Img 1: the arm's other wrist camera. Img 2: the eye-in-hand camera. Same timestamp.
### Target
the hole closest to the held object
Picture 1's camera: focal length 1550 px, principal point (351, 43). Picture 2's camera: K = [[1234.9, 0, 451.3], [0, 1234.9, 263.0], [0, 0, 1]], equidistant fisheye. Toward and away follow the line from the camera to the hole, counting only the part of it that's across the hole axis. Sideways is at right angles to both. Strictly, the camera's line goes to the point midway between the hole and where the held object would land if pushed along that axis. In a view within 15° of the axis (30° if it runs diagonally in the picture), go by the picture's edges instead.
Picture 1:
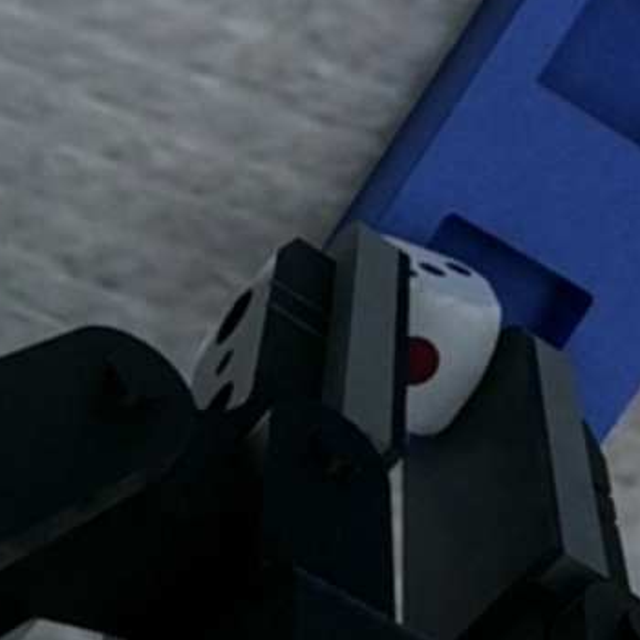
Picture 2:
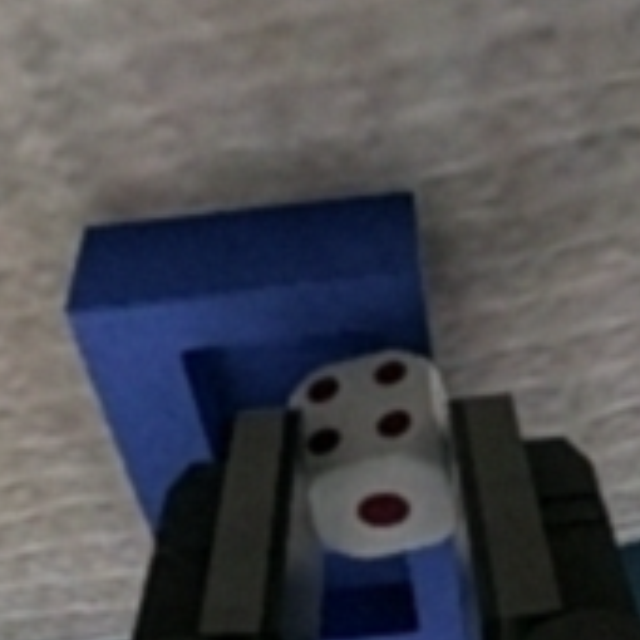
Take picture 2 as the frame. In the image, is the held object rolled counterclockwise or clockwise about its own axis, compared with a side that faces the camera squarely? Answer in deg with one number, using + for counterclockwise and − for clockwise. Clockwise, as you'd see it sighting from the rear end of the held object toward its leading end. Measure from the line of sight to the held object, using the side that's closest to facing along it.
15
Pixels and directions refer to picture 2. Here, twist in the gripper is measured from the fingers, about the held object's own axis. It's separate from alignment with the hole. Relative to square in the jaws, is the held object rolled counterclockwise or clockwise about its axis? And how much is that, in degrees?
13 deg counterclockwise
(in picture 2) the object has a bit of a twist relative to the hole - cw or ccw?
ccw
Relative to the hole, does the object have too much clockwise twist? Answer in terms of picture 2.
No.
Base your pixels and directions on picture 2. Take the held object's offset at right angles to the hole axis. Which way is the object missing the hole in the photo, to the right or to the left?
It's missing it to the right.
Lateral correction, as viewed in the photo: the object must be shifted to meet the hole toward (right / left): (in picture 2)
Left
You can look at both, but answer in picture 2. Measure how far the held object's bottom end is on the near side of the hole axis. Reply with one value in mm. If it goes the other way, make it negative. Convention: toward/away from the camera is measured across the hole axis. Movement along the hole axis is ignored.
3.3
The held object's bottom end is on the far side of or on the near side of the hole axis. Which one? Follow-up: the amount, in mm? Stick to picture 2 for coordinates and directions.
3.3 mm to the near side
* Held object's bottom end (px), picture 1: (396, 306)
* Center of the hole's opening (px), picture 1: (474, 328)
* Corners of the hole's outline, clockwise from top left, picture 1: (449, 209), (597, 297), (499, 442), (351, 359)
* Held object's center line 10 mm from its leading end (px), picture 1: (406, 339)
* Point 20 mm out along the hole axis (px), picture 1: (508, 397)
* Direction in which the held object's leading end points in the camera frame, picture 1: [-0.09, -0.20, 0.98]
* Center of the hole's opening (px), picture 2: (288, 407)
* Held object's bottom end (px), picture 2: (376, 403)
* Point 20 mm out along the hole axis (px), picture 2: (285, 540)
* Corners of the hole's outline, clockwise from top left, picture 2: (178, 349), (368, 329), (390, 458), (218, 475)
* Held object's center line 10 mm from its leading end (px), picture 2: (380, 468)
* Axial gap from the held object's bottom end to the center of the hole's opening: 2.8 mm
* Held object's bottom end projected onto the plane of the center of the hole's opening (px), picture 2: (375, 386)
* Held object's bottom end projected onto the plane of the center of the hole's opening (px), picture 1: (393, 298)
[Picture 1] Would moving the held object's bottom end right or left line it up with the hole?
Right
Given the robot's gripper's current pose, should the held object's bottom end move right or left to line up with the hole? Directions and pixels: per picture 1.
Right
